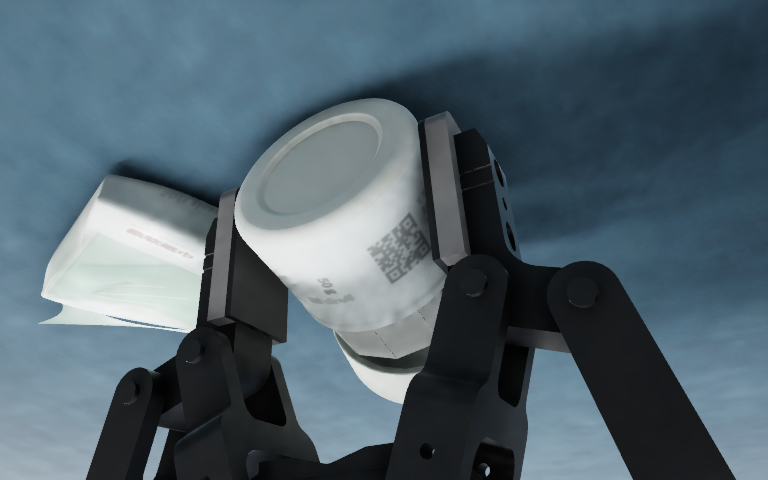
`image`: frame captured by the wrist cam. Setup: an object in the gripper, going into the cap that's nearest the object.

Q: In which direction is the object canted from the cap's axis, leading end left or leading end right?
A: right

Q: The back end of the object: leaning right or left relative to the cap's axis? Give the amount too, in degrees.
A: 7° left

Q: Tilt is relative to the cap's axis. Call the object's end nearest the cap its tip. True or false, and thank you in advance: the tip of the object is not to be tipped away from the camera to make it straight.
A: False

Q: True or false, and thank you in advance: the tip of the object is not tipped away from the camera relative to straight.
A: True

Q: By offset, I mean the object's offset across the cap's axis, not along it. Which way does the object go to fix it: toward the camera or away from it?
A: Away from the camera, 1.7 mm.

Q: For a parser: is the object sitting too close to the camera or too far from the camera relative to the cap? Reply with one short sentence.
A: It is too close to the camera.
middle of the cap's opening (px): [413, 294]
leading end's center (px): [405, 287]
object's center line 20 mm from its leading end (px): [373, 241]
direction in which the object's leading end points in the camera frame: [0.44, 0.64, 0.63]
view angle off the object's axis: 46°
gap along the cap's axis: 6.7 mm
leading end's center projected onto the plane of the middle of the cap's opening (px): [411, 300]
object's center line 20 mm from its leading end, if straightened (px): [384, 242]
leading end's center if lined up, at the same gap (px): [406, 281]
